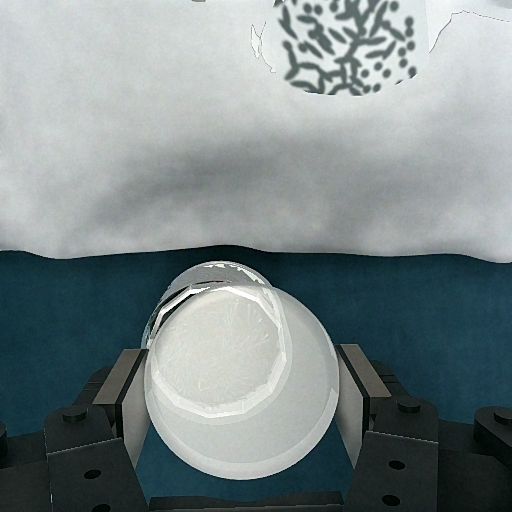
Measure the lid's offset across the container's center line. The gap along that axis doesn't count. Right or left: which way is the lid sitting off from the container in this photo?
right
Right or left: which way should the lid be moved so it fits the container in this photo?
left
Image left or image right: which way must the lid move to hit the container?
Image left
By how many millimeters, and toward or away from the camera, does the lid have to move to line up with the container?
3 mm away from the camera.
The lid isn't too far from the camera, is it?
No, it isn't.
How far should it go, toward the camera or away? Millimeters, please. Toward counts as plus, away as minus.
-3 mm
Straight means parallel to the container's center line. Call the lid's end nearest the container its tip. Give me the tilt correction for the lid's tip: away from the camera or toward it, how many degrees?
Toward the camera, 10°
